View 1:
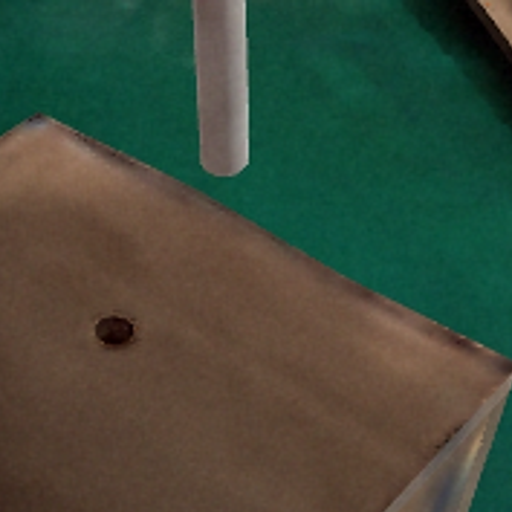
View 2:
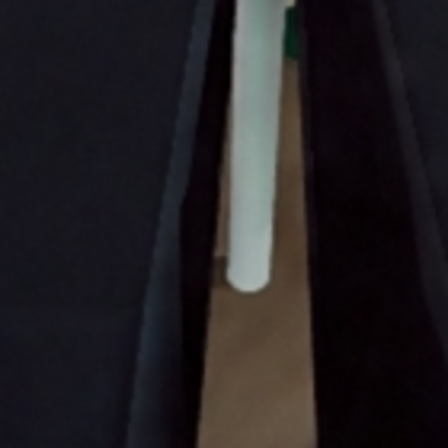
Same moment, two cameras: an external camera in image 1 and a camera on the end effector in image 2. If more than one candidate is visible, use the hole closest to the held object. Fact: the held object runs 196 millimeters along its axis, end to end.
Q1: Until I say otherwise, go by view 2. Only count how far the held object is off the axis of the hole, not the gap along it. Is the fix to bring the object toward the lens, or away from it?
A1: Away from the lens, 10 mm.
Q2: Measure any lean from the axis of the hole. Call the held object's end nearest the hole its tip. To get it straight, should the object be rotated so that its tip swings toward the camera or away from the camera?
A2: Away from the camera
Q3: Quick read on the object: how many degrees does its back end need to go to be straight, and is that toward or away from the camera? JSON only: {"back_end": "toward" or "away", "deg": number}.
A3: {"back_end": "toward", "deg": 7.7}
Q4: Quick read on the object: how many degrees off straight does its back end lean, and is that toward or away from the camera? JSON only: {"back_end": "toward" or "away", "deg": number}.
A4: {"back_end": "away", "deg": 7.7}
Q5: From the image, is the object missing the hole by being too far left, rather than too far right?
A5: No
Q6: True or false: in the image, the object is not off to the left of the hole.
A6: True
